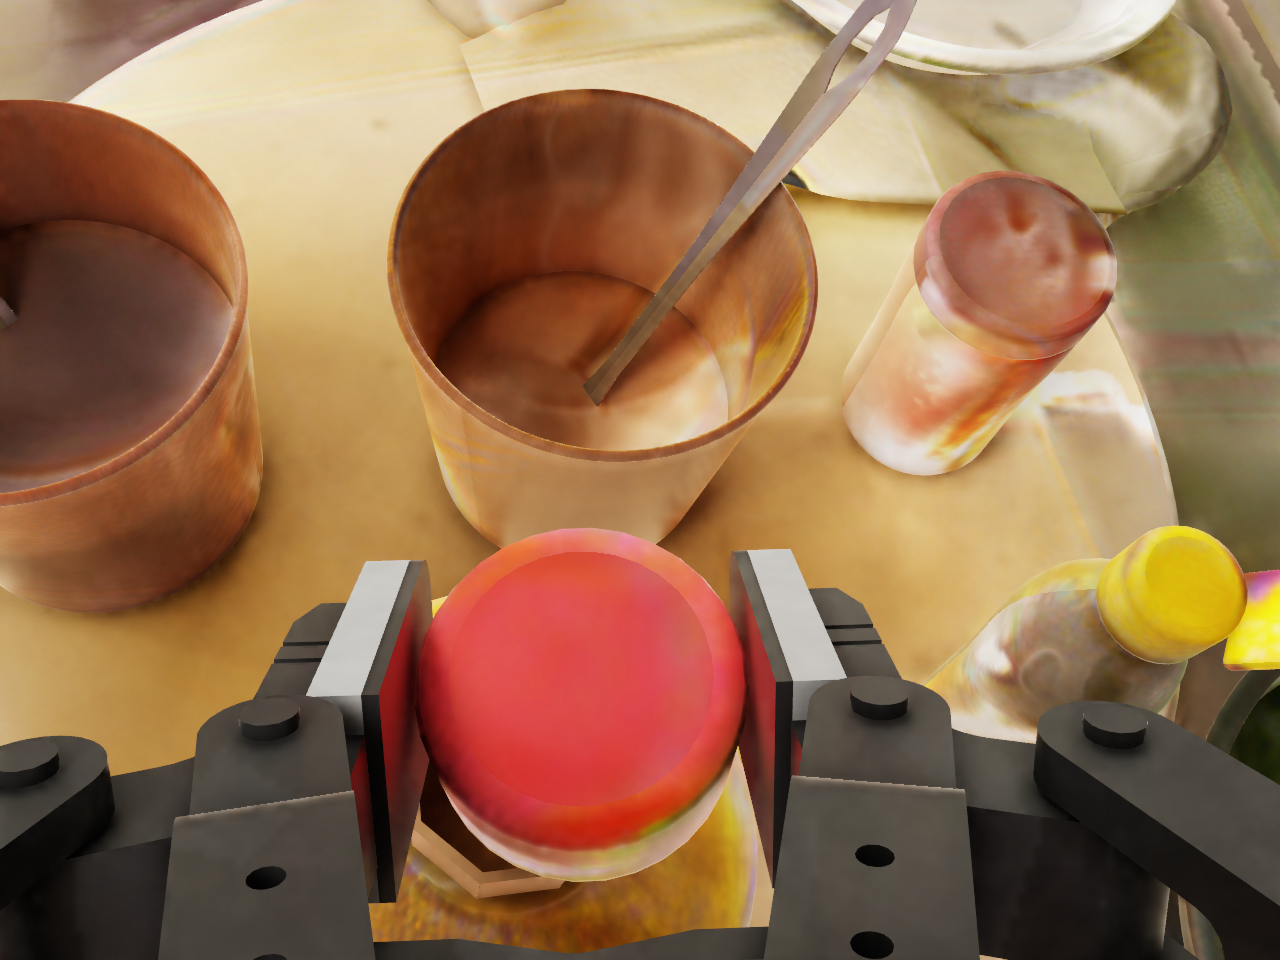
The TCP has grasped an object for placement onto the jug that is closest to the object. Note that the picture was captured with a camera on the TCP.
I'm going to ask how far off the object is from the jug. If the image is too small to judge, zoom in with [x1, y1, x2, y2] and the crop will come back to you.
[340, 440, 860, 960]
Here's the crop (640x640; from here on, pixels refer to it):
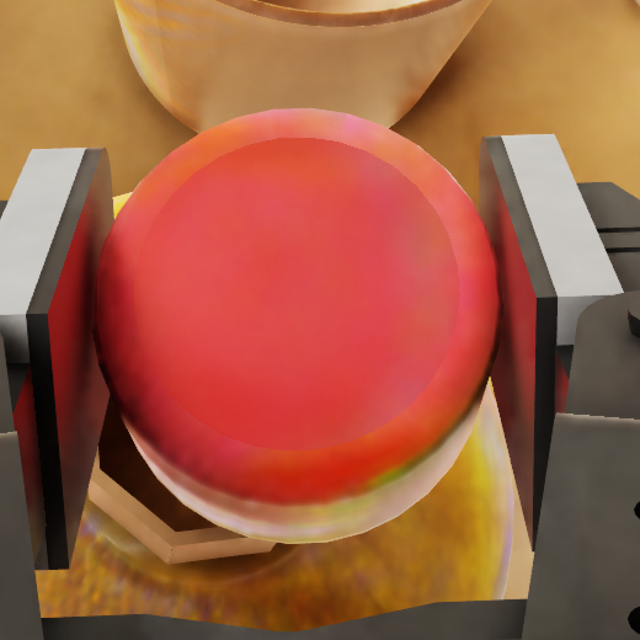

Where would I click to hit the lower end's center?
x=302, y=356

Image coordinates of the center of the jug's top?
x=214, y=406

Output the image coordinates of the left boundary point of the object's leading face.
x=117, y=356

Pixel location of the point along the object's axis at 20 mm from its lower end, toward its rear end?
x=298, y=293

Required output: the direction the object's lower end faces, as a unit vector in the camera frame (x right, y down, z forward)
[-0.02, 0.44, 0.90]

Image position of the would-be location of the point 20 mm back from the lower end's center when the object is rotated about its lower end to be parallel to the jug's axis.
x=322, y=302

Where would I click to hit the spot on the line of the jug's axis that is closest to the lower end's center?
x=224, y=361

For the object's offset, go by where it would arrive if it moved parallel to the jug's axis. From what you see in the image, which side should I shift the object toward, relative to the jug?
The left

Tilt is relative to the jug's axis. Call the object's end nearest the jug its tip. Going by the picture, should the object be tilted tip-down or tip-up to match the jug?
tip-up

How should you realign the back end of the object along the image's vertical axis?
Tilt it down

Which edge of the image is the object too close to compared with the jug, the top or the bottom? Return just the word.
top

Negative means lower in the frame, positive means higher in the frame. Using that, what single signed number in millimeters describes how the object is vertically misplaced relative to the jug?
+0.7 mm

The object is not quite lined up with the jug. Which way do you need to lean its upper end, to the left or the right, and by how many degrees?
To the right, 6.2°

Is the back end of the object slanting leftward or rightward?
It slants leftward.

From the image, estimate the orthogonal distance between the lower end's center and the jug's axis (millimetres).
7.6 mm
